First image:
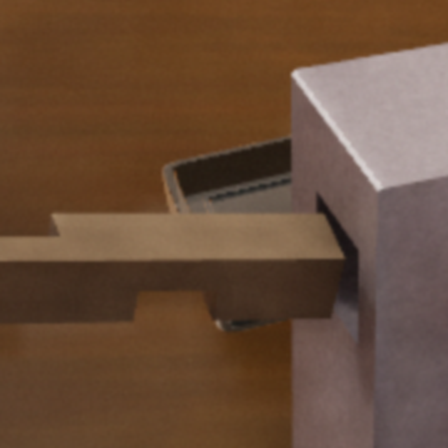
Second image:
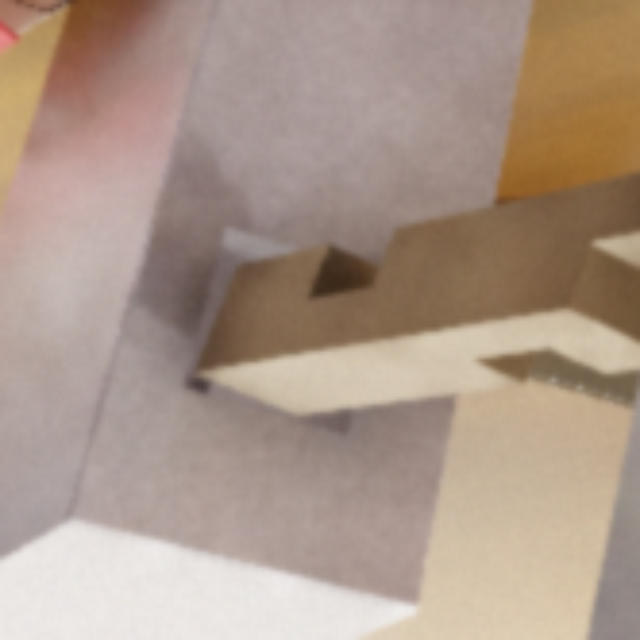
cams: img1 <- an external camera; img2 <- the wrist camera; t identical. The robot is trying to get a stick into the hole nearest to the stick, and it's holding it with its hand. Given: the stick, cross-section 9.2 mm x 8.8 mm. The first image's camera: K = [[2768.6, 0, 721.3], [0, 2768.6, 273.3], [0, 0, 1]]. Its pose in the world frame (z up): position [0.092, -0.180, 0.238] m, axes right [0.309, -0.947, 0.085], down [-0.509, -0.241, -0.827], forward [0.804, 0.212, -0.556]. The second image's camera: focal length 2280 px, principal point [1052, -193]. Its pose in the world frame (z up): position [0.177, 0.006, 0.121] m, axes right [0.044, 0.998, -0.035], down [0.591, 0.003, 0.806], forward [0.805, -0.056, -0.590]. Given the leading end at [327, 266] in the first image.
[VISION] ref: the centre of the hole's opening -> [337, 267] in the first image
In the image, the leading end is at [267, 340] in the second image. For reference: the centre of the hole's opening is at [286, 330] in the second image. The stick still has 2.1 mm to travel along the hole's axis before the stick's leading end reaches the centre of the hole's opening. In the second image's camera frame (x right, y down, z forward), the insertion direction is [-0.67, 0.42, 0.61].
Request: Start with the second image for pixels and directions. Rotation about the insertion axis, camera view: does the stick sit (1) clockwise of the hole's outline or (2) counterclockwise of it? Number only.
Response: 1
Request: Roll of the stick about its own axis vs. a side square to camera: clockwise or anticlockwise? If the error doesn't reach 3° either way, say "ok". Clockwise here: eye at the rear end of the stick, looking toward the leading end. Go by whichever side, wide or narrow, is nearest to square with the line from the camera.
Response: clockwise
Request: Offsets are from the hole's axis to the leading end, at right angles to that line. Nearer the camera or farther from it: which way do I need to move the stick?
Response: Farther from it.
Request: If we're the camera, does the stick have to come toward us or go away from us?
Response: away from us
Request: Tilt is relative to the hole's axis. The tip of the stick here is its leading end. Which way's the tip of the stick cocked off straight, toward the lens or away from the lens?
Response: Away
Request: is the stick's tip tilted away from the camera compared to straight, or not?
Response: yes
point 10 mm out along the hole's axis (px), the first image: [258, 283]
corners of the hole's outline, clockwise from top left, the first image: [316, 190], [358, 250], [357, 344], [316, 283]
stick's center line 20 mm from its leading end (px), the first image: [163, 267]
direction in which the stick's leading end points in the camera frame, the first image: [0.89, -0.01, 0.46]
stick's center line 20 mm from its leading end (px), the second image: [398, 316]
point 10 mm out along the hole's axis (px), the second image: [346, 294]
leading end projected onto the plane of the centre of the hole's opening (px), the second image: [255, 347]
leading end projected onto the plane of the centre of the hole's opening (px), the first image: [343, 262]
